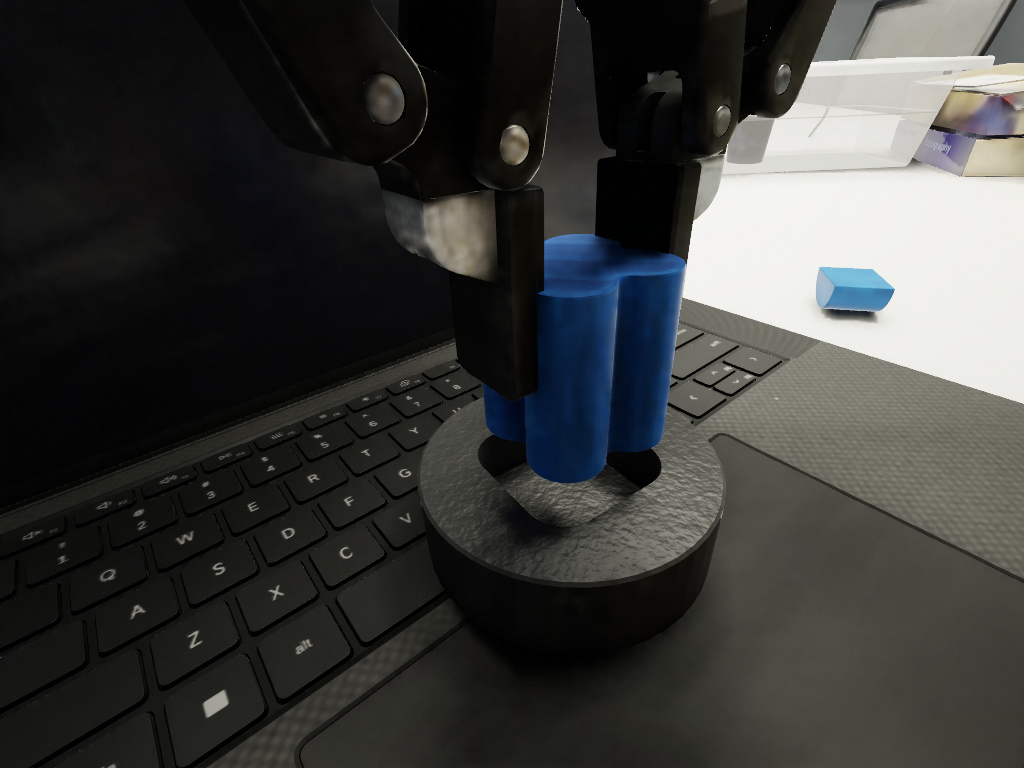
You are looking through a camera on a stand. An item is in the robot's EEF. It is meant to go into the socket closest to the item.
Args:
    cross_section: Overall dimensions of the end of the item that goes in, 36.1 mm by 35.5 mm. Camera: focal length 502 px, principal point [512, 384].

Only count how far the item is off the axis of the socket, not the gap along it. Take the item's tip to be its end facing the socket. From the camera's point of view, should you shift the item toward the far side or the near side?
The far side
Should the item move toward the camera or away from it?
away
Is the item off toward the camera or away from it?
toward
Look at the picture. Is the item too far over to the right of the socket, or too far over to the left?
right
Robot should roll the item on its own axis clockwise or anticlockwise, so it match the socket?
anticlockwise
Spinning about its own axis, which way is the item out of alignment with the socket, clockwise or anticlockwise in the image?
It's out clockwise.
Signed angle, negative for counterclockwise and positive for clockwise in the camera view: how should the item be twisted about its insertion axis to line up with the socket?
-2°
